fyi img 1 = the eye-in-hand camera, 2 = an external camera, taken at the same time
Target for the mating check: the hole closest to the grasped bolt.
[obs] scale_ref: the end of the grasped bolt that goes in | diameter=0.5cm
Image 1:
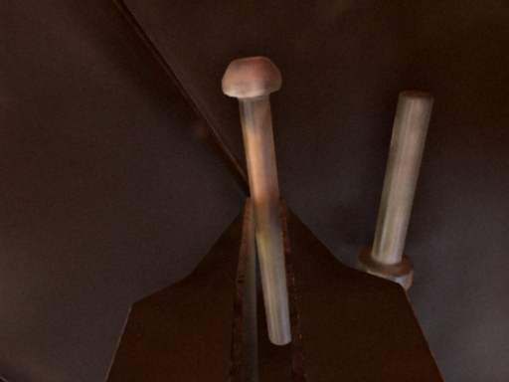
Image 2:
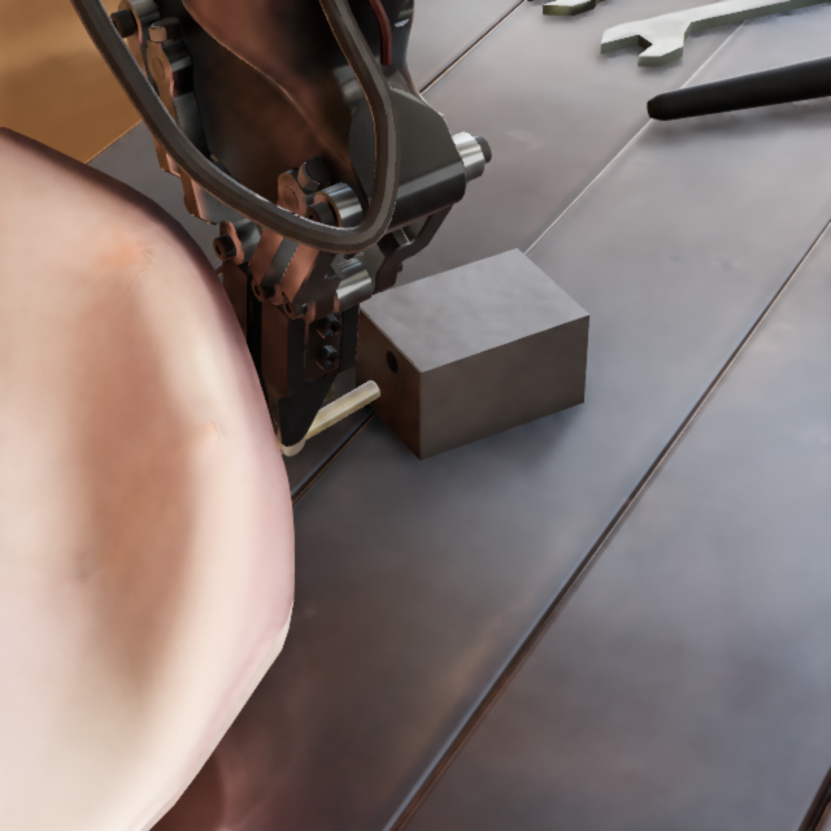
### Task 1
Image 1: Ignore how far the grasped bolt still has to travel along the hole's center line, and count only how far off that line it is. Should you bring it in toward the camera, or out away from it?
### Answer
In toward the camera
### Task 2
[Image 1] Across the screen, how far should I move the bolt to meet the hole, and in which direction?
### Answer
5.2 mm to the right
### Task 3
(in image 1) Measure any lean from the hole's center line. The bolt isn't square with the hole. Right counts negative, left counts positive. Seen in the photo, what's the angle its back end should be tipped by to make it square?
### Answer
-8.8°
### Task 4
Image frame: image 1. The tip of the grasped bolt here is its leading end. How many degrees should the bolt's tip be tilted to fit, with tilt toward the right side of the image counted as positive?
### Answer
-8.8°
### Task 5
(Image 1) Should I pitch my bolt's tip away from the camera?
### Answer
Yes.
